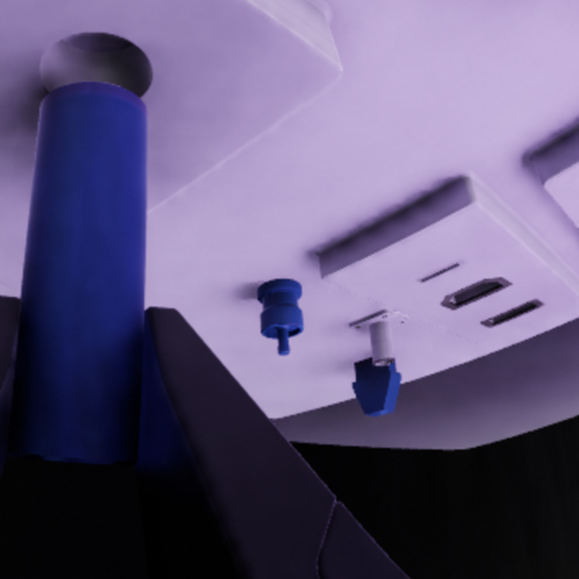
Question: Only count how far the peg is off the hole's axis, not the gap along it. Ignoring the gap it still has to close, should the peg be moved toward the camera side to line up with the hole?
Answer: Yes
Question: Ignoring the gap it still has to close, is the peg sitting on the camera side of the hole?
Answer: No
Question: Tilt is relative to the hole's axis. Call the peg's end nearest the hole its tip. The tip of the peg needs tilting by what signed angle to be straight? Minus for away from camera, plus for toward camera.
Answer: -8.0°
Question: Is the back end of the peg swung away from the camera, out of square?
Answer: Yes
